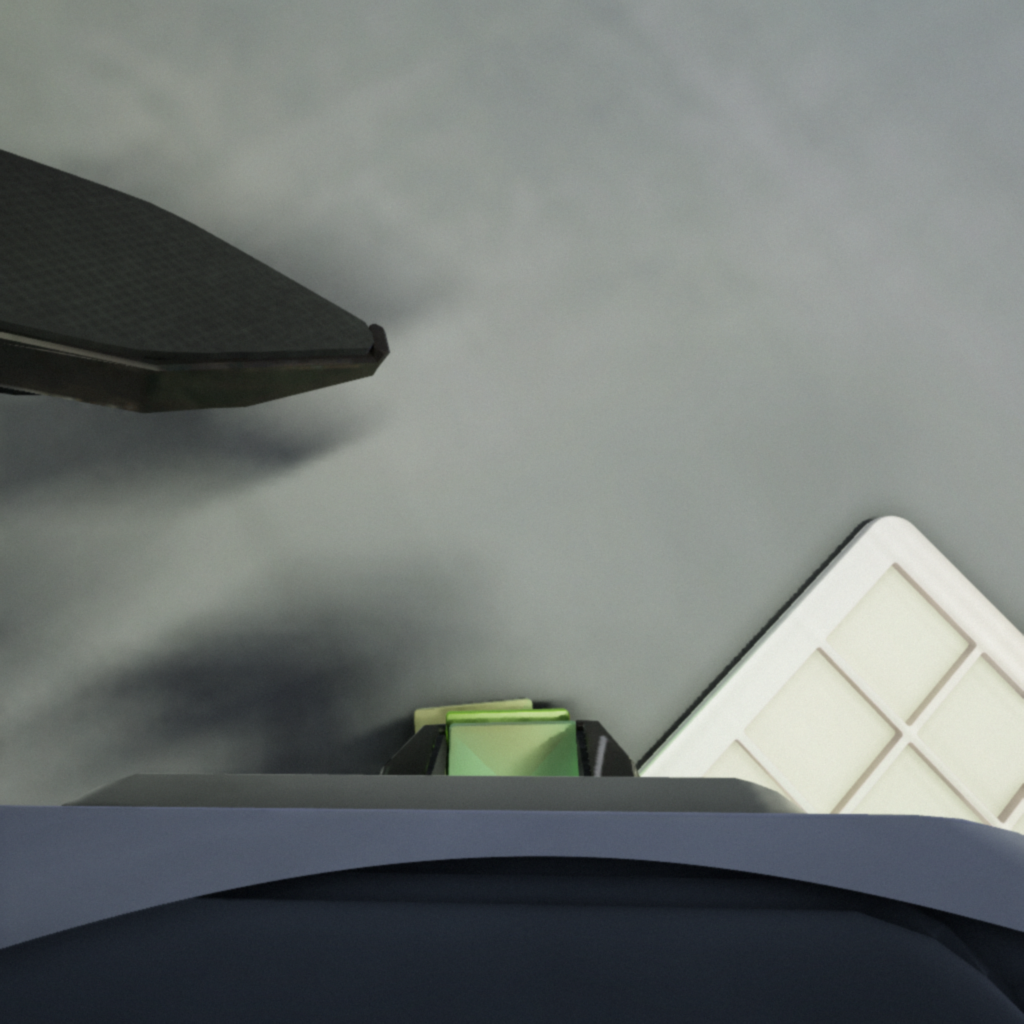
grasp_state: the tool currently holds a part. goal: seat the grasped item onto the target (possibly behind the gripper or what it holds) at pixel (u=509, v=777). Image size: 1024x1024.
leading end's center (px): [512, 787]
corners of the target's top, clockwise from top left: [445, 712], [569, 709], [573, 843], [444, 849]
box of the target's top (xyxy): [444, 709, 573, 849]
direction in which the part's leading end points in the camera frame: [-0.14, 0.09, 0.99]
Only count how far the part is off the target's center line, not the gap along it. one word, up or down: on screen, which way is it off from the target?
down
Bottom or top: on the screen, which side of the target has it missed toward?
bottom
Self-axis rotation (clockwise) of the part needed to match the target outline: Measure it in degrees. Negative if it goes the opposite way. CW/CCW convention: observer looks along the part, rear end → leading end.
-0.6
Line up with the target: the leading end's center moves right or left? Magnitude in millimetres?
left, 0.5 mm
